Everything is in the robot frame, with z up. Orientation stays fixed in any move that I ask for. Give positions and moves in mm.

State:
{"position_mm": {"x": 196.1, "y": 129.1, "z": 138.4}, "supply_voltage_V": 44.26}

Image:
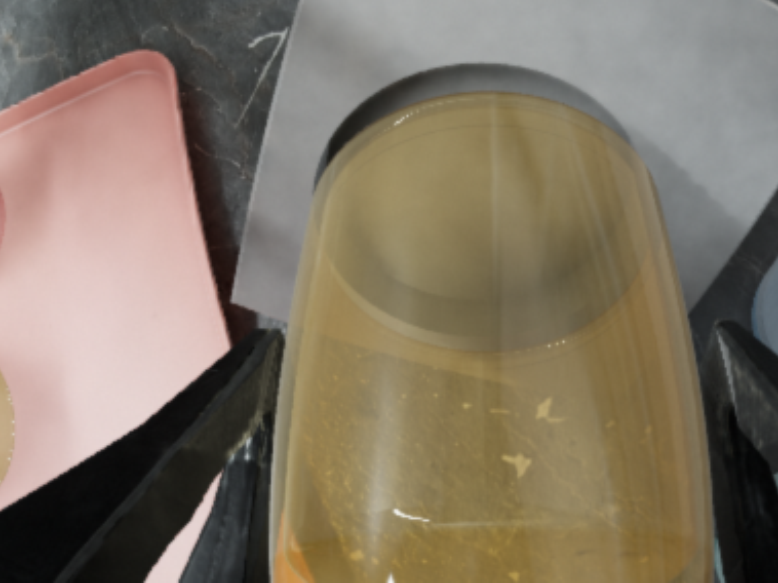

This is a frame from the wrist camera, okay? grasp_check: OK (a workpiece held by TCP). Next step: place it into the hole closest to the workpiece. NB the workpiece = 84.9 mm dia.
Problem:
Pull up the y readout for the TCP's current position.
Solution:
129.1 mm
